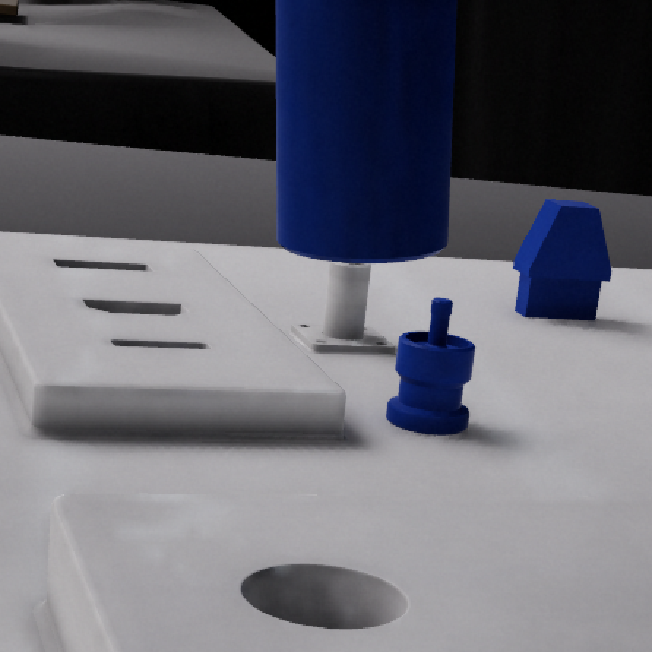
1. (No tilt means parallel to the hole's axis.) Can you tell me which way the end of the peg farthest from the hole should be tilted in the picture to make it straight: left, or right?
Right

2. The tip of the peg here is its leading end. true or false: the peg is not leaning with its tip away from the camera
false
